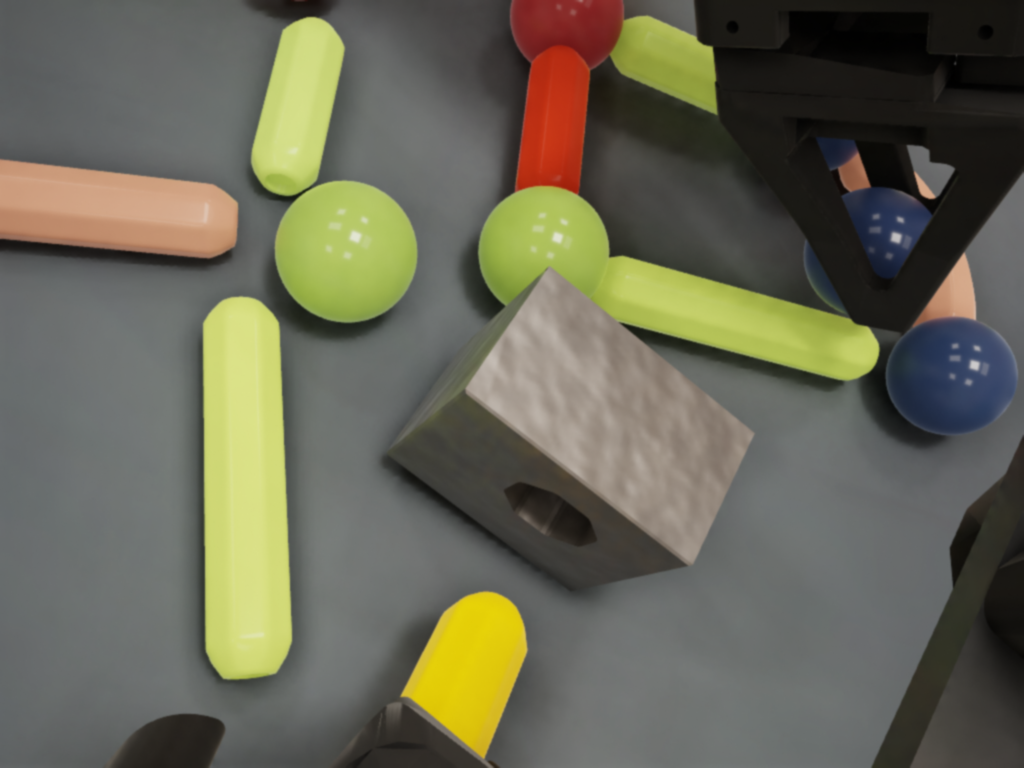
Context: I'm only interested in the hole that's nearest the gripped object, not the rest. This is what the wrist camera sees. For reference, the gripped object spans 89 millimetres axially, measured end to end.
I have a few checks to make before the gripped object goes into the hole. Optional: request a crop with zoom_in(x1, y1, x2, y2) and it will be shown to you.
zoom_in(350, 388, 730, 768)
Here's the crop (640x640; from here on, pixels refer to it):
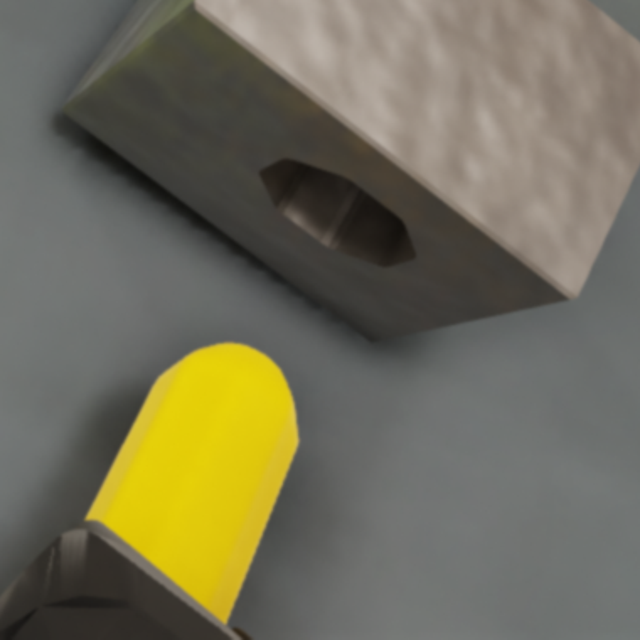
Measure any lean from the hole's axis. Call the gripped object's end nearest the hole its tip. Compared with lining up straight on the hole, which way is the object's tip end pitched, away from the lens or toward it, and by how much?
Away from the lens, 21°
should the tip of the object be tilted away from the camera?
no
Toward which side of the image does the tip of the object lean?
Left
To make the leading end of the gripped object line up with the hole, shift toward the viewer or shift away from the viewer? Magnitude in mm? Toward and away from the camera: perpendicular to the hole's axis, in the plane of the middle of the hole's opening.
Toward, 1.9 mm
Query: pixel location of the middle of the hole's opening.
(336, 214)
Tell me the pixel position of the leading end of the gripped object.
(244, 373)
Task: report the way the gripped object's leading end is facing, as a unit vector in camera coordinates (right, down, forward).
[0.33, -0.57, 0.76]
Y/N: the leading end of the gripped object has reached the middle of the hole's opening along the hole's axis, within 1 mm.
No
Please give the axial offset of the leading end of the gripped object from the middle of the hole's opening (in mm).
23.9 mm
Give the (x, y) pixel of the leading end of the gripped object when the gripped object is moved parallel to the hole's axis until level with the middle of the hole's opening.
(333, 218)
